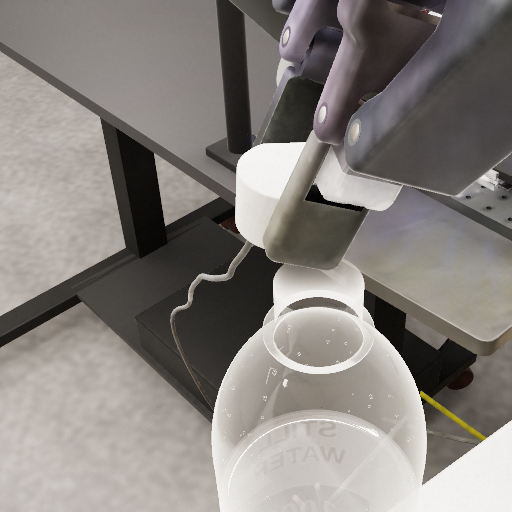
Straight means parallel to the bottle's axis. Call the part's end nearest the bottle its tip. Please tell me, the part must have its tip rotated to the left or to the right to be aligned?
To the right.
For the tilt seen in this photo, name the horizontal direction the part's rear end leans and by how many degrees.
Right, 5°
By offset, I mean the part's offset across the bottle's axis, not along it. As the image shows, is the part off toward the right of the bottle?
No
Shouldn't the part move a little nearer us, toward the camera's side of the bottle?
Yes
